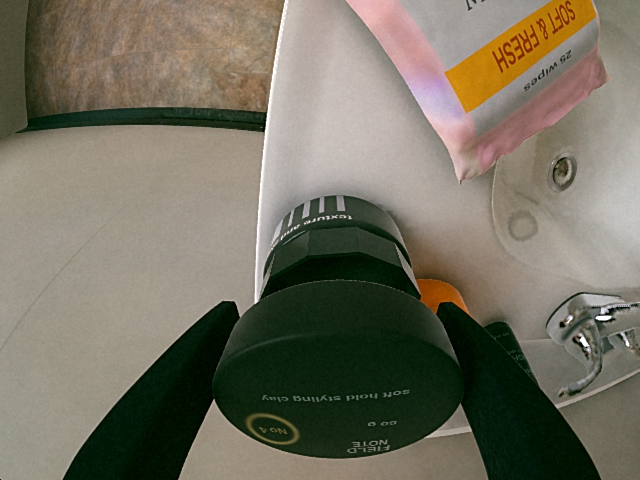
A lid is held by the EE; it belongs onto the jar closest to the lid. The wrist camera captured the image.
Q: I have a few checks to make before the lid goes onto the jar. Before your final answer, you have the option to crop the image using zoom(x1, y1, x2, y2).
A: zoom(190, 130, 540, 480)
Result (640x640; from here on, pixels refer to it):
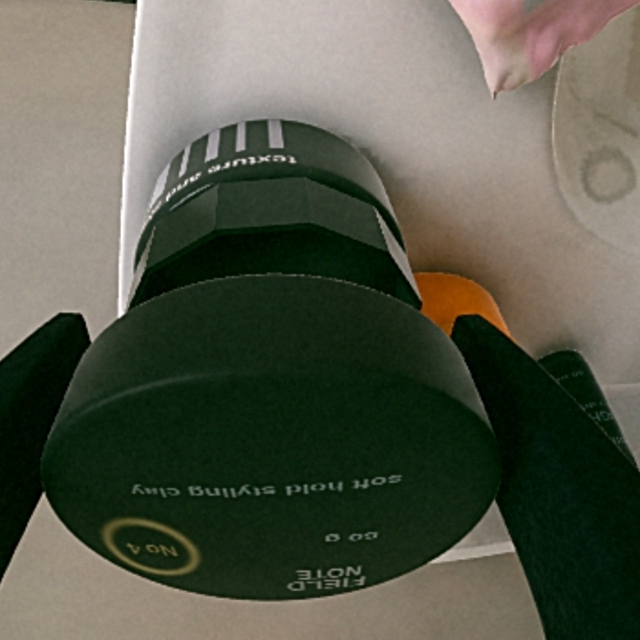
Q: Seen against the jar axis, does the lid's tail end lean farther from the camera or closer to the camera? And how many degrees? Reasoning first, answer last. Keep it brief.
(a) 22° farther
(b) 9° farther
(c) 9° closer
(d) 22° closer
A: Leading end at (271, 436)
10 mm back along its center line: (271, 481)
If it were straight, that would be at (272, 485)
The difference has a component of 3.4 px closer to the camera
At about 2.34 px/mm, that's 3.4 / 2.34 = 1.5 mm
Its tail end leans asin(1.5 / 10) = 9° that way, so its leading end points farther from the camera
Answer: c
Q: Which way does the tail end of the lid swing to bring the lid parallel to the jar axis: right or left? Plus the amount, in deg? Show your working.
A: Leading end at (271, 436)
10 mm back along its center line: (271, 481)
If it were straight, that would be at (272, 485)
The difference has a component of 1.1 px left
At about 5.95 px/mm, that's 1.1 / 5.95 = 0.2 mm
Its tail end leans asin(0.2 / 10) = 1° that way, so its leading end points right
Answer: 1° right
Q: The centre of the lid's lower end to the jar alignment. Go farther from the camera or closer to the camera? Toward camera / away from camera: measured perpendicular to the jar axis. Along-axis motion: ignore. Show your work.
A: Leading end at (271, 436), jar at (273, 343)
Gap along the axis ≈ 25.3 mm
Pushed straight on, it lands at (268, 333)
Its miss has a component of 9.7 px closer to the camera
Scale that way ≈ 2.98 px/mm
Offset = 9.7 / 2.98 = 3.3 mm
Answer: Farther
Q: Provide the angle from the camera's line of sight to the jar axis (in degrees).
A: 50
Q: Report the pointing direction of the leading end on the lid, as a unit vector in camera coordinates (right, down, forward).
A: [0.05, -0.43, 0.90]
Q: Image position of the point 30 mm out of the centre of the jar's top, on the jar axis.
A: (276, 466)
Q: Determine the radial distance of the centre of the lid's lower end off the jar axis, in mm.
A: 3.3
